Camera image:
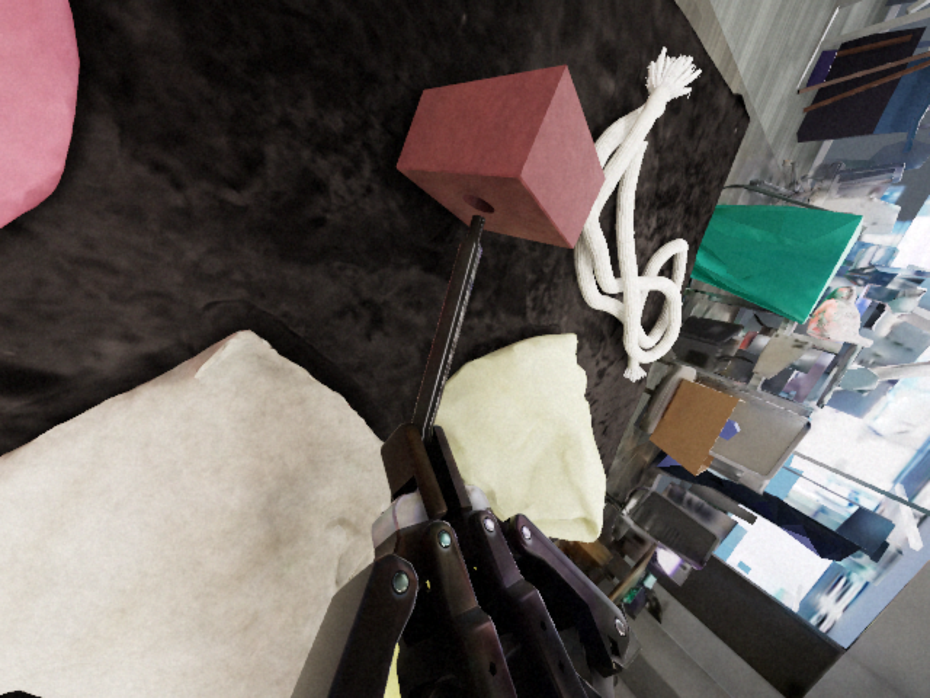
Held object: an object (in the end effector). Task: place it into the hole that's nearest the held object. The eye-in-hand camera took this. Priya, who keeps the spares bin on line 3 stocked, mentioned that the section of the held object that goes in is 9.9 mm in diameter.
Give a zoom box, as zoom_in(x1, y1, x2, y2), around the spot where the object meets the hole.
zoom_in(420, 160, 570, 310)
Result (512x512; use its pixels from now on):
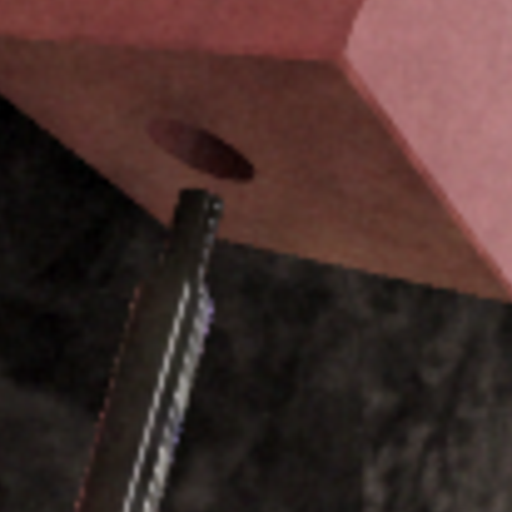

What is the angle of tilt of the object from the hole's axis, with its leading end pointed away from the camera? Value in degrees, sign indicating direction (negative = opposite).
10

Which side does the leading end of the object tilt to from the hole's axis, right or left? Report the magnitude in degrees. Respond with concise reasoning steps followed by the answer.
Leading end at [201, 199]
30 mm back along its center line: [138, 428]
If it were straight, that would be at [110, 422]
The difference has a component of 27.6 px right
At about 7.83 px/mm, that's 27.6 / 7.83 = 3.5 mm
Its back end leans asin(3.5 / 30) = 7° that way, so its leading end points left
Final answer: Left, 7°

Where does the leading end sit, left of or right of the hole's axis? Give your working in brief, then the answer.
Leading end at [201, 199], hole at [199, 150]
Gap along the axis ≈ 6.0 mm
Pushed straight in, it lands at [220, 153]
Its miss has a component of 20.4 px right
Scale that way ≈ 7.97 px/mm
Offset = 20.4 / 7.97 = 2.6 mm
Final answer: Right

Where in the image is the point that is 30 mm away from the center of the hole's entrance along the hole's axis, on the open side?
[109, 373]

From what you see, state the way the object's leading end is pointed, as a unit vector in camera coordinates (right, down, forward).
[0.26, -0.96, 0.01]

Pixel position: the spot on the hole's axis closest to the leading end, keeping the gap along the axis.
[181, 196]
